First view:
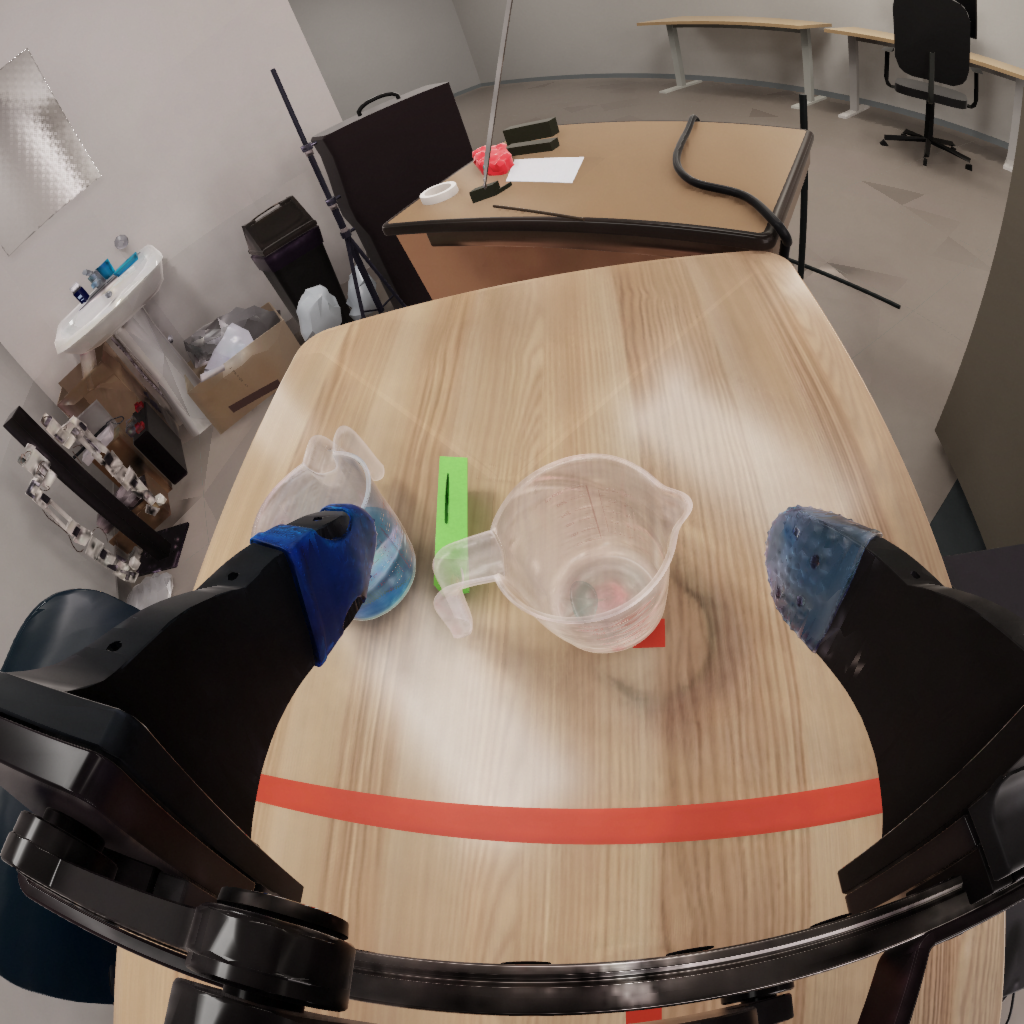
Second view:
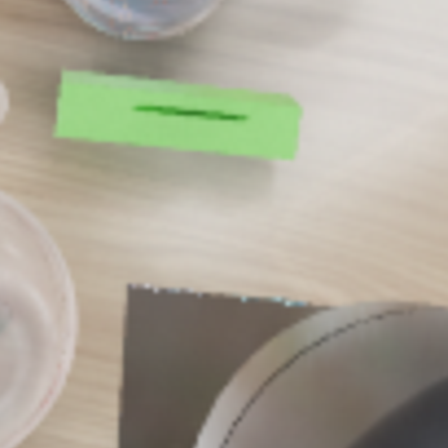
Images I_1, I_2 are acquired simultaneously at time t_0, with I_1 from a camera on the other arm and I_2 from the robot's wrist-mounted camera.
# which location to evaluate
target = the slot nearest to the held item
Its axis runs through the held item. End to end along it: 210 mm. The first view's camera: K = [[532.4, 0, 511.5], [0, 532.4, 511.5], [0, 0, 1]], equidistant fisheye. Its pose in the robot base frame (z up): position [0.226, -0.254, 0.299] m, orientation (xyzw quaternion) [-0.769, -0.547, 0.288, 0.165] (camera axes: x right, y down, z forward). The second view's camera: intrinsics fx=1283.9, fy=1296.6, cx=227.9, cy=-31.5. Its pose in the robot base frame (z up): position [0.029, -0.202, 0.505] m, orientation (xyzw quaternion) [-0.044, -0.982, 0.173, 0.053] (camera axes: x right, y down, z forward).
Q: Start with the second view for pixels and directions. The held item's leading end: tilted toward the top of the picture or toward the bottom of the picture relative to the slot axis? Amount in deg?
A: 1 degree down
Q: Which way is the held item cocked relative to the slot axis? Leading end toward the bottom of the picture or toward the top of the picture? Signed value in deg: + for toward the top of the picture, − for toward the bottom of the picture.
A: -1
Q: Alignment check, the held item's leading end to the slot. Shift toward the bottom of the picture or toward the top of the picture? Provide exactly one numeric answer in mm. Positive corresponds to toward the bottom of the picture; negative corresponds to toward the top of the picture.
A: -1.0
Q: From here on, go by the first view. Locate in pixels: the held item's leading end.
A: (484, 176)
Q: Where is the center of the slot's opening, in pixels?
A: (447, 497)
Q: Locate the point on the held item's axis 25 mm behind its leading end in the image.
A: (491, 120)
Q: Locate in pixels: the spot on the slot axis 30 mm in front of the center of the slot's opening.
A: (449, 465)
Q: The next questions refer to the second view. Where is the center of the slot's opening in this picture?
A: (193, 113)
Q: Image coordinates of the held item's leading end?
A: (231, 295)
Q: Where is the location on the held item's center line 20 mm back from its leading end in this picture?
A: (241, 327)
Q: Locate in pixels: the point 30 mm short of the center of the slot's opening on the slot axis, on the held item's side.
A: (200, 128)
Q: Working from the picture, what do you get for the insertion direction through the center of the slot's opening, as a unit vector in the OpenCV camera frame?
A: [-0.11, -0.06, 0.99]
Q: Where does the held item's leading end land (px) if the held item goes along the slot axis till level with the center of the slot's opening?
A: (169, 116)
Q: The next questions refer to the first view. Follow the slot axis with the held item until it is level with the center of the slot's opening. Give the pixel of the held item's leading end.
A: (449, 507)
